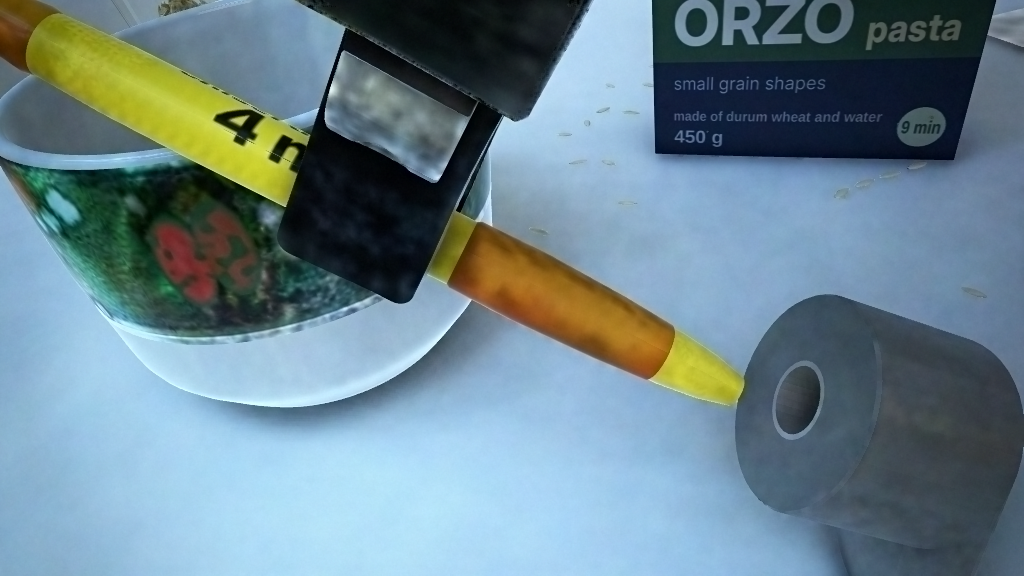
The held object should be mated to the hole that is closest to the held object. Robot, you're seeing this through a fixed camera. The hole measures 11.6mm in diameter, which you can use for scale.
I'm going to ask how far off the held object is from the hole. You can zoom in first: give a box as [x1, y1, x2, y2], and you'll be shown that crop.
[540, 266, 850, 576]
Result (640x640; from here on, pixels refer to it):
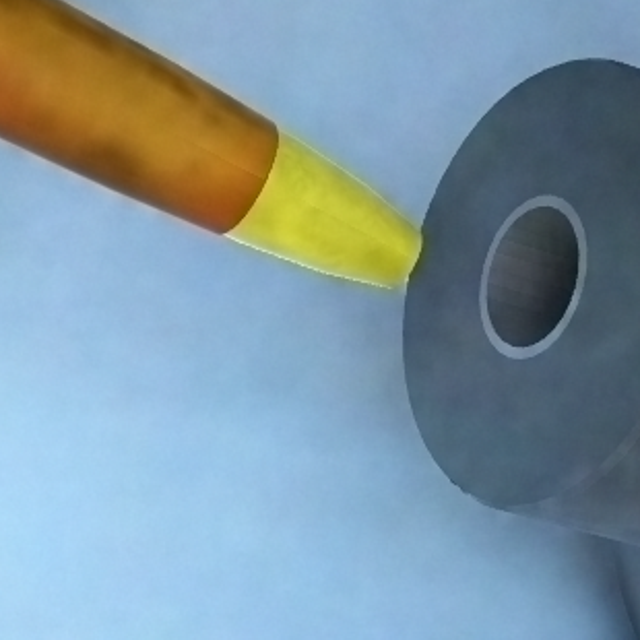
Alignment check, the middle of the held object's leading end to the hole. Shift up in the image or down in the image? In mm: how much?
Up, 1.6 mm
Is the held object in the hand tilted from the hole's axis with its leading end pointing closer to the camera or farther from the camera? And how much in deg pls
Closer, 7°
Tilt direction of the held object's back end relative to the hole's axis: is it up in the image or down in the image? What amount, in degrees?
Up, 10°
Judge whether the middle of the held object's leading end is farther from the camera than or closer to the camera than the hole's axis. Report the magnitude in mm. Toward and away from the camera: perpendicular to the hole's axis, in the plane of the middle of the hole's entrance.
Farther, 0.7 mm
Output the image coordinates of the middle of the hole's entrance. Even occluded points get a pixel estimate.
(530, 276)
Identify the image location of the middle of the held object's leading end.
(408, 261)
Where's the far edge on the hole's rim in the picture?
(490, 264)
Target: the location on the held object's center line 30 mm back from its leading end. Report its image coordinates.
(74, 93)
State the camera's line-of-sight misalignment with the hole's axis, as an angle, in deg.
56°
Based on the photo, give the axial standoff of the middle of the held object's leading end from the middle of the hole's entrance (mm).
10.4 mm
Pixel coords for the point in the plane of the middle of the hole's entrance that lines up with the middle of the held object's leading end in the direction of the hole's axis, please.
(520, 294)
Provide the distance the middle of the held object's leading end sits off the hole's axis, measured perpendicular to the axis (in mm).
1.8 mm
